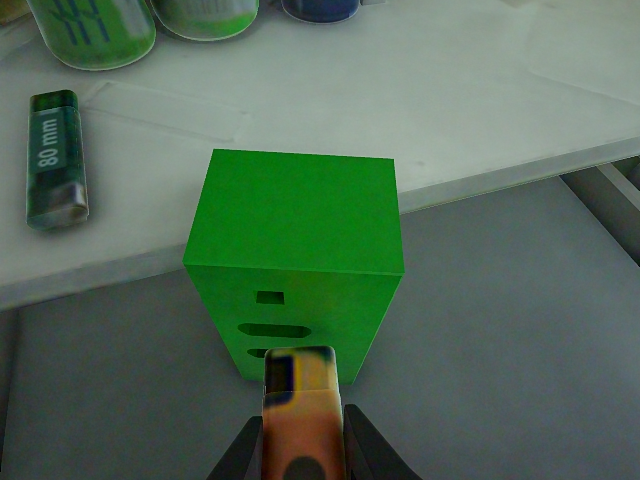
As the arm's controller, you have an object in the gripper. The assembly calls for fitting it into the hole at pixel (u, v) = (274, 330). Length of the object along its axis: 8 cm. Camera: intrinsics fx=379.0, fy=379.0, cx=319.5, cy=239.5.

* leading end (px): (299, 352)
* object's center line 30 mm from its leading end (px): (303, 456)
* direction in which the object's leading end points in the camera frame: [-0.07, -0.72, 0.69]
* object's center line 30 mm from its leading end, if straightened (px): (292, 459)
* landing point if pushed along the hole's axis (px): (301, 330)
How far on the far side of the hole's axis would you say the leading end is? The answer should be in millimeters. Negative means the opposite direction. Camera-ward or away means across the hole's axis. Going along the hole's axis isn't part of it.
-2.4
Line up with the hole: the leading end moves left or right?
left
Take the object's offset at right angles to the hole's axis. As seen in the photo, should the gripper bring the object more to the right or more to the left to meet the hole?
It should bring it more to the left.
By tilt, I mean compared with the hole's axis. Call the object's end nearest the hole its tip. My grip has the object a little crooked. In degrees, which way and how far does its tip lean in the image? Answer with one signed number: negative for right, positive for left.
5°
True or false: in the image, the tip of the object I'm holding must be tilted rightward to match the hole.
True
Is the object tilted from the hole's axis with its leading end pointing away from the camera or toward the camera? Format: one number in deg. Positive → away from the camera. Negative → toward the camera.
11
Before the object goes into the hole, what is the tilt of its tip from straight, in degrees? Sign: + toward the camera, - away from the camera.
-11°
